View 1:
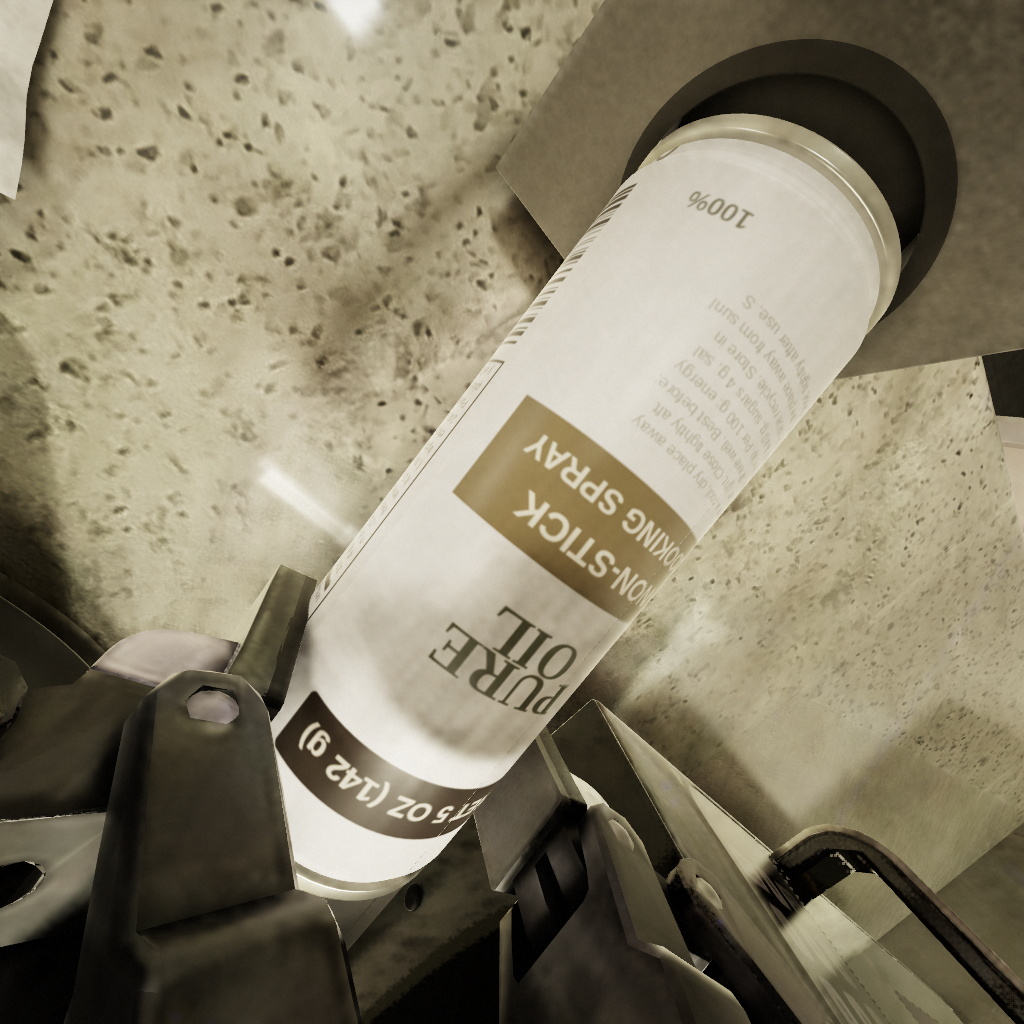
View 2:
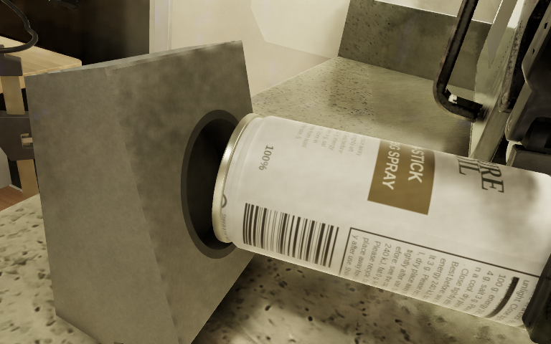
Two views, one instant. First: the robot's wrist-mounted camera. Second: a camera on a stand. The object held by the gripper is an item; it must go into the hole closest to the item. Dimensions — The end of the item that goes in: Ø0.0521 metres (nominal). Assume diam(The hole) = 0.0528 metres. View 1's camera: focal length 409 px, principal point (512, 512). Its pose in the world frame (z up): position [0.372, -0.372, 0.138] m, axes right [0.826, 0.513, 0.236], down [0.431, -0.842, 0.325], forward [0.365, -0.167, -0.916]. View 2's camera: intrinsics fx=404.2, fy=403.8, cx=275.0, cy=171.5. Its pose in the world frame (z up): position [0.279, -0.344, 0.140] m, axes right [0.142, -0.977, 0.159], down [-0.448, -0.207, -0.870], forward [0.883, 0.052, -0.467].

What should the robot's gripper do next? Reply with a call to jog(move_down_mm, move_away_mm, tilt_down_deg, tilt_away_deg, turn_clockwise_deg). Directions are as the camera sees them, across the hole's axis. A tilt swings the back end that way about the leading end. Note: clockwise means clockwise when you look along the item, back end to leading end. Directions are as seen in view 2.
jog(2.7, 2.9, -13, -10, 0)
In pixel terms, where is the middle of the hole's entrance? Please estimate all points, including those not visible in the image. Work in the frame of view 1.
(747, 246)
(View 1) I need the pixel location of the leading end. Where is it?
(742, 259)
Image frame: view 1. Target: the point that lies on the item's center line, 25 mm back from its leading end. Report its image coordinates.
(658, 365)
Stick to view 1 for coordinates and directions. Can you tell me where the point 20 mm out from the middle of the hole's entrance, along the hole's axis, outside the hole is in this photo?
(701, 315)
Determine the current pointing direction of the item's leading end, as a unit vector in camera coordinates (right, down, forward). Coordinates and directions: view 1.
[0.62, -0.78, -0.07]
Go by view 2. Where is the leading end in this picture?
(238, 177)
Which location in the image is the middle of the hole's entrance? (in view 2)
(223, 183)
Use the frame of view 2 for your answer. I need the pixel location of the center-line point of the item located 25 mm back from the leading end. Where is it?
(300, 192)
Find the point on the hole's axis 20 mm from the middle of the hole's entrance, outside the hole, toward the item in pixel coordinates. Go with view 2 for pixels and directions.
(269, 184)
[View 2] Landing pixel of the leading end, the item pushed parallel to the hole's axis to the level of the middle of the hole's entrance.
(220, 177)
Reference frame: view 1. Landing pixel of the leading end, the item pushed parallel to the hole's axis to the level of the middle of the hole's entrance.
(761, 230)
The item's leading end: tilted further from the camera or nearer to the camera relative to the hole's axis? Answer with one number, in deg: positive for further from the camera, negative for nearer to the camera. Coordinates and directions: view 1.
-15.3
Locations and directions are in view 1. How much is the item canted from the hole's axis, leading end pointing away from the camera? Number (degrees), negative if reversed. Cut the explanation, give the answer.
-15.3
